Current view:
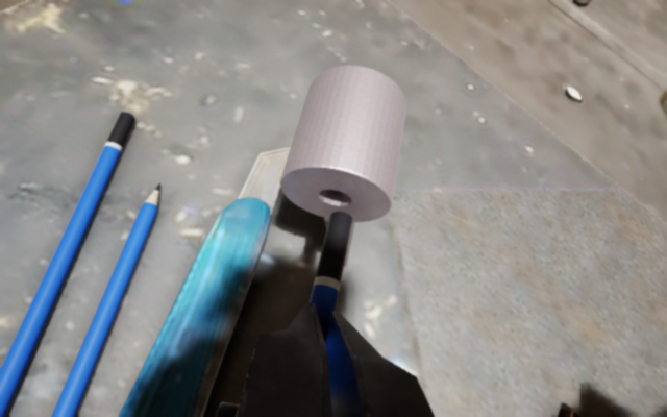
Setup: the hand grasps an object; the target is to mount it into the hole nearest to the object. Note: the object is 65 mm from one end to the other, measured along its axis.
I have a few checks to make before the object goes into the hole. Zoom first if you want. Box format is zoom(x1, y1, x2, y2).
zoom(260, 180, 420, 340)
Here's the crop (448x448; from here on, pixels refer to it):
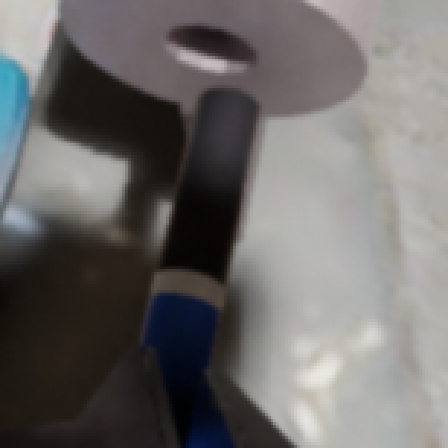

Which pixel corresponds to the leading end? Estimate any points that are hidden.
[231, 94]

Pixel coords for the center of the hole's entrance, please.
[210, 50]

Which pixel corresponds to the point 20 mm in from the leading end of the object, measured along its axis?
[196, 253]

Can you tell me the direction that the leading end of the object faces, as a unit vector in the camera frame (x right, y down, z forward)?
[0.20, -0.82, 0.53]

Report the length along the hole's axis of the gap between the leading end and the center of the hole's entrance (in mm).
3

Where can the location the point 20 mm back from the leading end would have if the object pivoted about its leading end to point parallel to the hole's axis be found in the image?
[195, 261]

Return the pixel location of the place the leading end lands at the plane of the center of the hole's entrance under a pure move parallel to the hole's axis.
[235, 74]

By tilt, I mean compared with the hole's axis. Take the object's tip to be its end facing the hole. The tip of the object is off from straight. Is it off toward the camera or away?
away

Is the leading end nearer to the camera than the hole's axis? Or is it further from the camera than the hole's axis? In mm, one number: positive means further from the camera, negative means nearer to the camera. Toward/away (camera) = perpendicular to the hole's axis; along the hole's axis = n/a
+5

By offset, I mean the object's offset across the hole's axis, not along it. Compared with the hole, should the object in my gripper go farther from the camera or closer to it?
It should go closer to the camera.
